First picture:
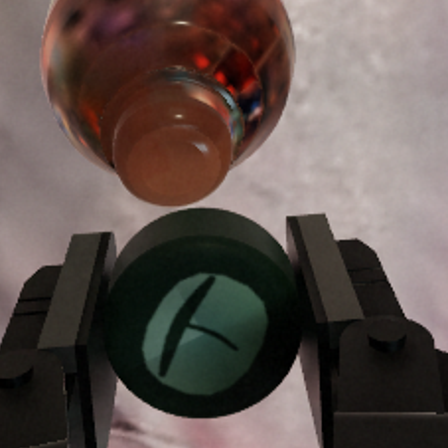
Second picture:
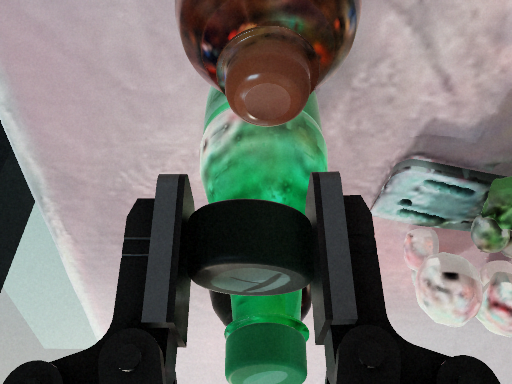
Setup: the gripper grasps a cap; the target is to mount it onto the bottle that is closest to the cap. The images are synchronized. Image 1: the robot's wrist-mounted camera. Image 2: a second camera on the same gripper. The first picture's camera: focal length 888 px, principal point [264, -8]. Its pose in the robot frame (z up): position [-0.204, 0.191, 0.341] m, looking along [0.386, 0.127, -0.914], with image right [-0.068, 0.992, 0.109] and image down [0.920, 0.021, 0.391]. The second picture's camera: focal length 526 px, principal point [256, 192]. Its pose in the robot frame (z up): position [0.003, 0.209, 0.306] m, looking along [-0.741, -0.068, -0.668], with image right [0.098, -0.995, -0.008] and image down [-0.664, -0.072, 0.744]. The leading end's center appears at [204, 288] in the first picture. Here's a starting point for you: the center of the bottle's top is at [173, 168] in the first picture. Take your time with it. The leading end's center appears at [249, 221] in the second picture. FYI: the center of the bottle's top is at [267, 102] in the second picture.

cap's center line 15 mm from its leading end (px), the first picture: [206, 334]
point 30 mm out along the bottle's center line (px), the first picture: [176, 263]
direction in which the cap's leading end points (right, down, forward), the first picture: [-0.09, -0.13, 0.99]
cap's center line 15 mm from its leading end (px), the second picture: [249, 278]
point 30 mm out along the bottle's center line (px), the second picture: [268, 174]
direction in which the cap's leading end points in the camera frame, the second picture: [0.00, -0.90, 0.44]
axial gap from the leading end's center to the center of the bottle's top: 42 mm
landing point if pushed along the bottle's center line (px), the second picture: [251, 113]
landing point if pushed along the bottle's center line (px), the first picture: [195, 149]

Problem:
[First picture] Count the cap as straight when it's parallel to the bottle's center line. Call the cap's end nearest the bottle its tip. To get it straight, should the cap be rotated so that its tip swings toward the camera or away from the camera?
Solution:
Toward the camera

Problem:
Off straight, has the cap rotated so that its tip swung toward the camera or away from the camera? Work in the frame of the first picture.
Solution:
Away from the camera

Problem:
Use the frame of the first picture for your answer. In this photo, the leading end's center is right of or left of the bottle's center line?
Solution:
right

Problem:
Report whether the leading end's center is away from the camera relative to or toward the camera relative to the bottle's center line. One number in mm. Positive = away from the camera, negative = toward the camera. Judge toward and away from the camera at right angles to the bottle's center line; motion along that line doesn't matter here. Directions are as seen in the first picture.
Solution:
-4

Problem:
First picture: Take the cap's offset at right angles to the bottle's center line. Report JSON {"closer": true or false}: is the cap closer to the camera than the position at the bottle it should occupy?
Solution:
{"closer": true}

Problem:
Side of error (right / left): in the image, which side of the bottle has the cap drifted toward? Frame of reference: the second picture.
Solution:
Left

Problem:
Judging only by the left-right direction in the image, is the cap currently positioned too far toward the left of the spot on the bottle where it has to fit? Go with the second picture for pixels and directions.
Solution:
Yes

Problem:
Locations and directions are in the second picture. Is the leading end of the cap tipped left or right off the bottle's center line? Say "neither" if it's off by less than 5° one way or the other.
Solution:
neither

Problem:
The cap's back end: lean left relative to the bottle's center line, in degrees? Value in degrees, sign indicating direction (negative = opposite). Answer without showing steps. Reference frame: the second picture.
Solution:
-0.6
